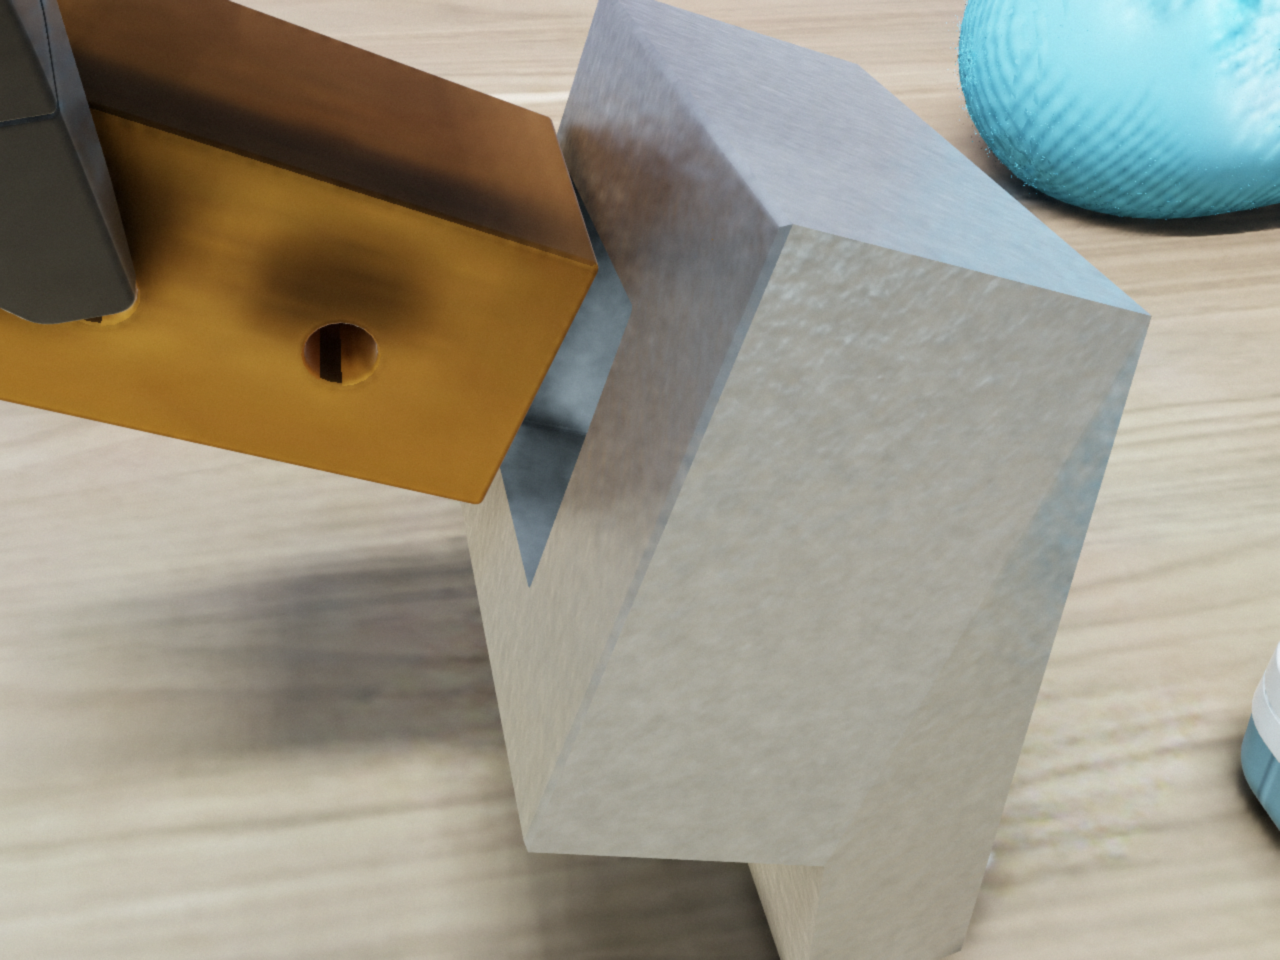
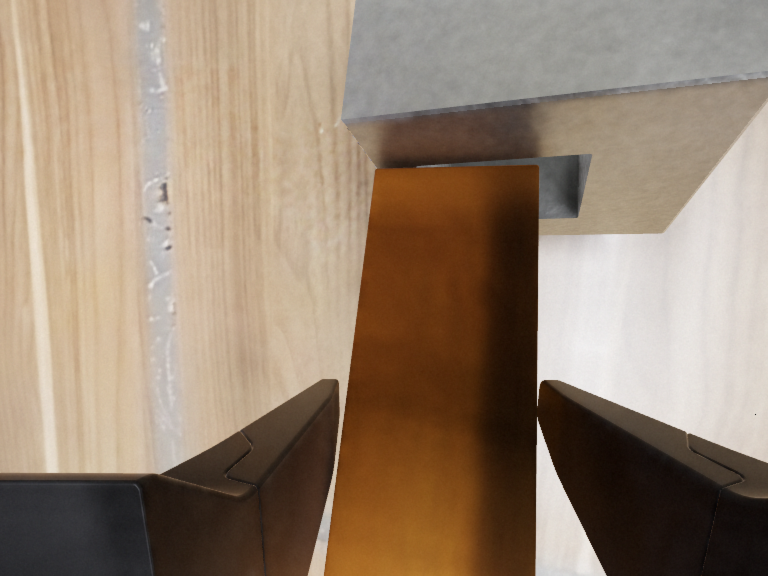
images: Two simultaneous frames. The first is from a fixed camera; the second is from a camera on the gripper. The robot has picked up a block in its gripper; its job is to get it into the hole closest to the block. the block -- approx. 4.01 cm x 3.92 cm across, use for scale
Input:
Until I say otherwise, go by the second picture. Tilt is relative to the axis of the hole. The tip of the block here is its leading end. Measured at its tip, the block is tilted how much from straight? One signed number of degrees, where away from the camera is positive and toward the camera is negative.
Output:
+5°

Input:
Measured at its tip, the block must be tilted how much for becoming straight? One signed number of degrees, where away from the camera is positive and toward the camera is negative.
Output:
-5°

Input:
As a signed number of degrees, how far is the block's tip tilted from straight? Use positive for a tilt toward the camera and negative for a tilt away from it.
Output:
-5°

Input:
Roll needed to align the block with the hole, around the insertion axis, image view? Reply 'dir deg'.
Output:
ccw 6

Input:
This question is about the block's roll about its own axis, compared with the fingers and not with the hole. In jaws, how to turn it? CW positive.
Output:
+12°

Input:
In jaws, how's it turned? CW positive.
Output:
-12°

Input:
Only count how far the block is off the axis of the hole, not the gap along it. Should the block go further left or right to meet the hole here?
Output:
right

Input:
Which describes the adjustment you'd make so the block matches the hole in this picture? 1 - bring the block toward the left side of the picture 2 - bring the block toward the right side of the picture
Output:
2
